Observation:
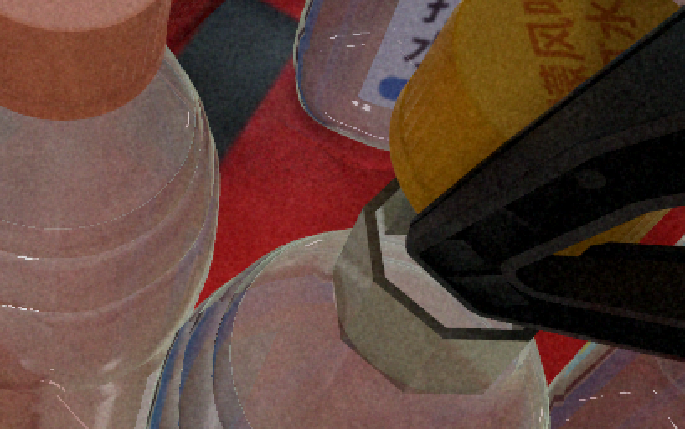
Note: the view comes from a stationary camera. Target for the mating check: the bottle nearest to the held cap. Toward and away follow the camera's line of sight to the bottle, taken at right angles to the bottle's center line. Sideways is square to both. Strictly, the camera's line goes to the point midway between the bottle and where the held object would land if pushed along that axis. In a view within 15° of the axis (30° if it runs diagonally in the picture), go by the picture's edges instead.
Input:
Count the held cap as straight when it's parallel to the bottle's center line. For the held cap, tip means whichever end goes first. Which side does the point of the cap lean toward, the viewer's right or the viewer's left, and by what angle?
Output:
The viewer's left, 3°
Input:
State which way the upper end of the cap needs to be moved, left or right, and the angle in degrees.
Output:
Left, 3 degrees
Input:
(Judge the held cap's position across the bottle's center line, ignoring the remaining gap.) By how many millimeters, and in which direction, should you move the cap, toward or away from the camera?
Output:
9.1 mm toward the camera
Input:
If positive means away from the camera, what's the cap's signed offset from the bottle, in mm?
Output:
+9.1 mm
